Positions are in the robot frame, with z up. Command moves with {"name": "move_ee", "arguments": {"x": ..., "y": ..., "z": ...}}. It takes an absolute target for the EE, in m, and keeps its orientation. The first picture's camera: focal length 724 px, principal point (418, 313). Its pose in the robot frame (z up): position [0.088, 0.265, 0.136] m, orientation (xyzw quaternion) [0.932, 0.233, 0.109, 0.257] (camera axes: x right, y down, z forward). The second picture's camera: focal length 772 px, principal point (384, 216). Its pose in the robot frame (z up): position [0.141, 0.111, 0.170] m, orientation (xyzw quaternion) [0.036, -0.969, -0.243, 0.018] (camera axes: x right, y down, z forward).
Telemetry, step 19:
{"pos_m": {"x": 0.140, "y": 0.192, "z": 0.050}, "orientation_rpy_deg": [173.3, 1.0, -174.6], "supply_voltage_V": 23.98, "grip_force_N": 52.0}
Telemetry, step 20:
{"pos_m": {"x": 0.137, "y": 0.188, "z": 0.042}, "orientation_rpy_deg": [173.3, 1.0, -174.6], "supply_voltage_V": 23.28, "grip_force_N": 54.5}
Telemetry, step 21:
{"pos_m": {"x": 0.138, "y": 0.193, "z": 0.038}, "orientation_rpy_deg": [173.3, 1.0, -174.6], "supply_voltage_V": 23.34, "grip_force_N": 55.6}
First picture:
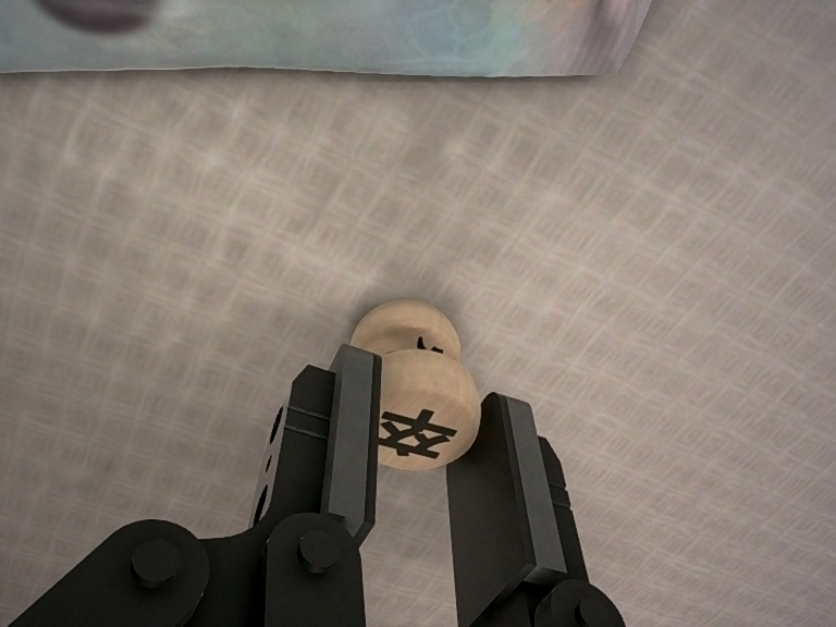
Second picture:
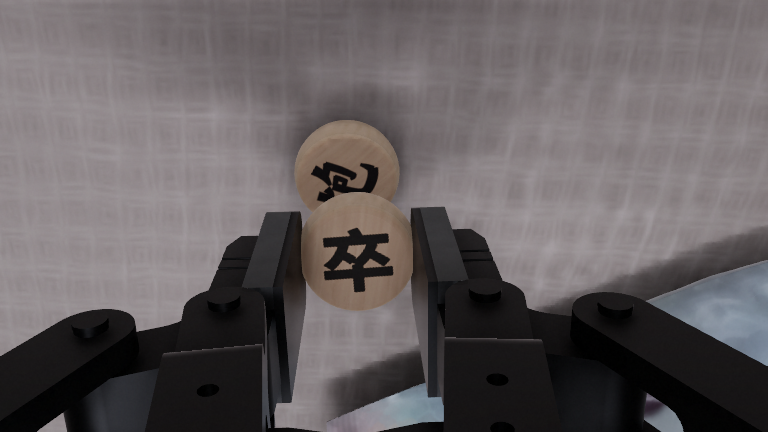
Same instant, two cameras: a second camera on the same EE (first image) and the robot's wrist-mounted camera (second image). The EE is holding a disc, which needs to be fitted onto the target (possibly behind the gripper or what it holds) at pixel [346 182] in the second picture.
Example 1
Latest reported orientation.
[173.3, 1.0, -174.6]

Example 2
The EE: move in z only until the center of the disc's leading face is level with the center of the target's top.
{"name": "move_ee", "arguments": {"x": 0.138, "y": 0.193, "z": 0.022}}

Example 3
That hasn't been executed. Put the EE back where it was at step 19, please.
{"name": "move_ee", "arguments": {"x": 0.140, "y": 0.192, "z": 0.050}}
